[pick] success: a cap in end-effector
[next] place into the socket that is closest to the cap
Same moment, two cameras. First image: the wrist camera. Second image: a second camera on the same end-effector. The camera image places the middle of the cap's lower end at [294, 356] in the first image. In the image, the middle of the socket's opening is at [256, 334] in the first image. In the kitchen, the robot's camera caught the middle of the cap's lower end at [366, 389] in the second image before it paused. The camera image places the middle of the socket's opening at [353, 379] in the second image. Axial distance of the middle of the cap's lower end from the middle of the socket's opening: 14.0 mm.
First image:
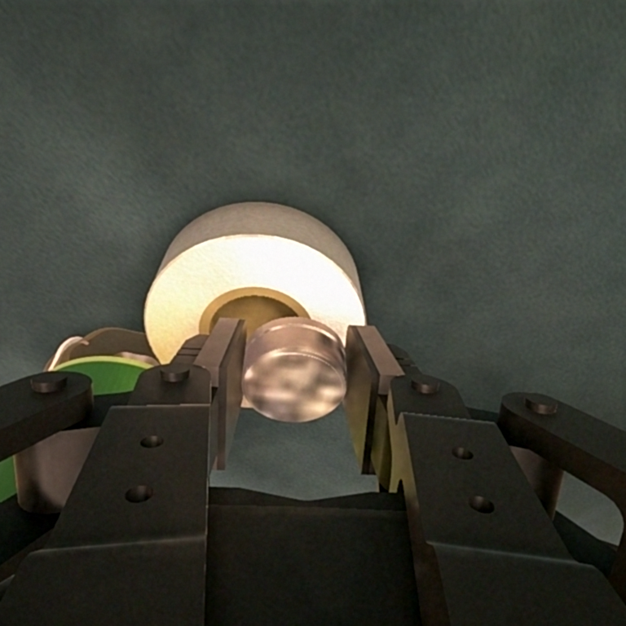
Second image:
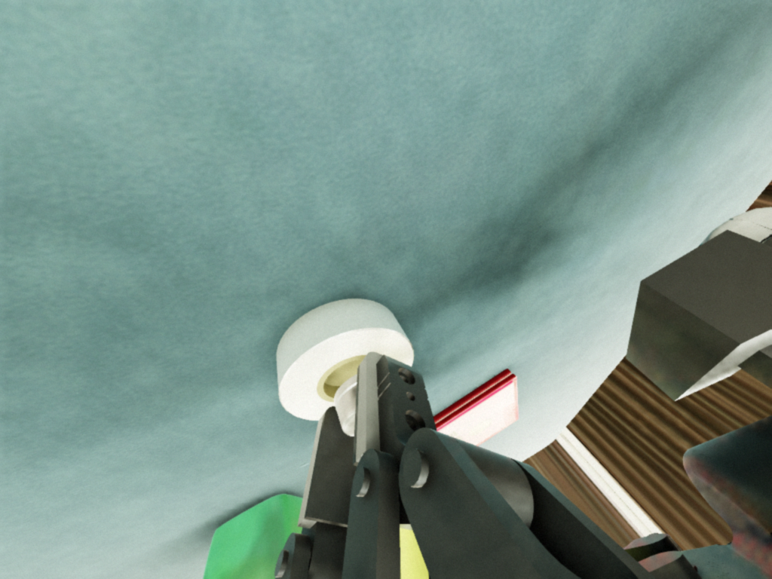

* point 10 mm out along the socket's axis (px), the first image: [254, 356]
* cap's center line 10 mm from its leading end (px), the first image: [294, 382]
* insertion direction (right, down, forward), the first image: [-0.03, -0.60, 0.80]
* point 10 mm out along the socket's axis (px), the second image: [359, 398]
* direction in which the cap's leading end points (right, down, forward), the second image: [-0.38, -0.57, 0.73]
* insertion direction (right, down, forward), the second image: [-0.37, -0.56, 0.74]
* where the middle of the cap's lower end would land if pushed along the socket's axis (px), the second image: [357, 363]
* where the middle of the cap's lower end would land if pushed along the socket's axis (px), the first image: [294, 325]

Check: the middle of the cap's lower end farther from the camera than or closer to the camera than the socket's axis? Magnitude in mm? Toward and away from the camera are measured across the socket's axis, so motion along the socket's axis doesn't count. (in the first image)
closer, 4 mm

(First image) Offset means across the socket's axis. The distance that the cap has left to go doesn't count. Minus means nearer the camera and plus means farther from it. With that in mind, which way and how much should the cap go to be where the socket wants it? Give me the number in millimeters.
+4 mm

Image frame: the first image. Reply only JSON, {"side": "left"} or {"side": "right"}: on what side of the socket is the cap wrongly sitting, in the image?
{"side": "right"}

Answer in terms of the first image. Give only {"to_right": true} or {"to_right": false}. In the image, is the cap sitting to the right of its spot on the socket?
{"to_right": true}

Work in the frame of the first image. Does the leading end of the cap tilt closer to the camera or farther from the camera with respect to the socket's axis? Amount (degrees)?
0°
